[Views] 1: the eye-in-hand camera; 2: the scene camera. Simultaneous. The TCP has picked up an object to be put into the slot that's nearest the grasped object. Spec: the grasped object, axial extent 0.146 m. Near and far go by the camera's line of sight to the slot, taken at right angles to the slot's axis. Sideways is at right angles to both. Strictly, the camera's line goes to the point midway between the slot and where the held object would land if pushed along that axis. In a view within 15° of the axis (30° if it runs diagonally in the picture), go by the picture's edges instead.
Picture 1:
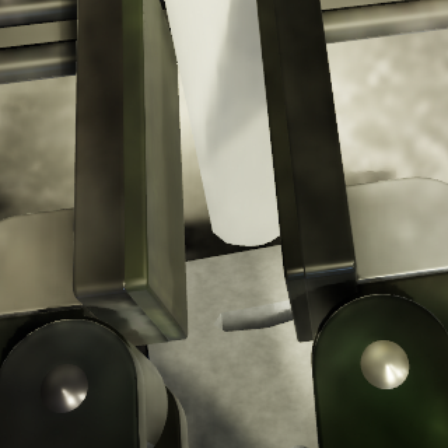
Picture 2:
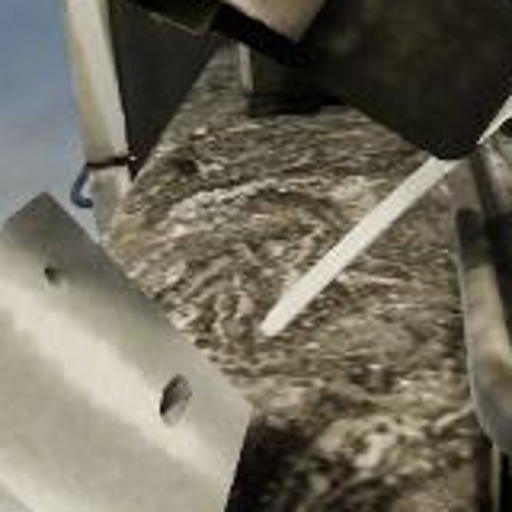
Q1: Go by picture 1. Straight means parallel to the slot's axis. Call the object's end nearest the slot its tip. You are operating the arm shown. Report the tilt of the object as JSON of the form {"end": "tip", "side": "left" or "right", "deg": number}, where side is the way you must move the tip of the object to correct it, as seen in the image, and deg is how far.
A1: {"end": "tip", "side": "left", "deg": 6}

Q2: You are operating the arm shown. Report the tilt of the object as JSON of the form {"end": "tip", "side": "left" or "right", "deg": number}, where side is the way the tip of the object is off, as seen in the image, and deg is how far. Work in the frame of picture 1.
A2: {"end": "tip", "side": "right", "deg": 6}

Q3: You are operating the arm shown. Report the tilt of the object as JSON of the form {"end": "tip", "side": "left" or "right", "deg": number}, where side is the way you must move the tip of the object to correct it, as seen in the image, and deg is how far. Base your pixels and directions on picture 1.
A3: {"end": "tip", "side": "left", "deg": 6}

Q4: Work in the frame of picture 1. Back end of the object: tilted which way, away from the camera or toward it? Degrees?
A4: Toward the camera, 8°

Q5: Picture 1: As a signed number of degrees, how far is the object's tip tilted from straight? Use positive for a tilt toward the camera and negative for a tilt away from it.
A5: -8°
